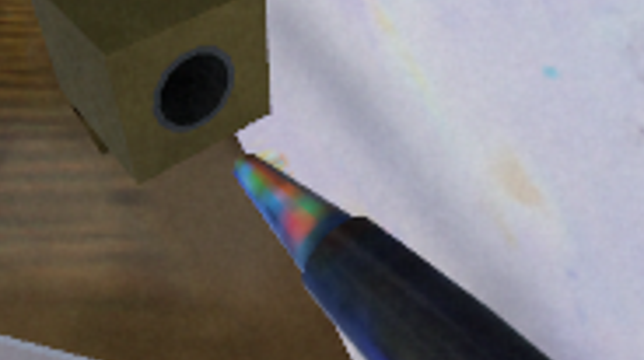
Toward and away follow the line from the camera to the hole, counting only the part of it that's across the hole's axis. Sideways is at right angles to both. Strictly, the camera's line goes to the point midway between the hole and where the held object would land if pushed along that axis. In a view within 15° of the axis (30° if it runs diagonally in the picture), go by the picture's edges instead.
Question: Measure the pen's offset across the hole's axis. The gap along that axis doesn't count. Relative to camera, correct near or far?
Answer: Near
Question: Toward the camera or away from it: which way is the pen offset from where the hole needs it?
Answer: Away
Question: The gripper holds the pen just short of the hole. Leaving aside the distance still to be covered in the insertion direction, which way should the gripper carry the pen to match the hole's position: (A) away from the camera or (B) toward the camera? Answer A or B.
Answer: B
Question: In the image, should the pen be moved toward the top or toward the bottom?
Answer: Top
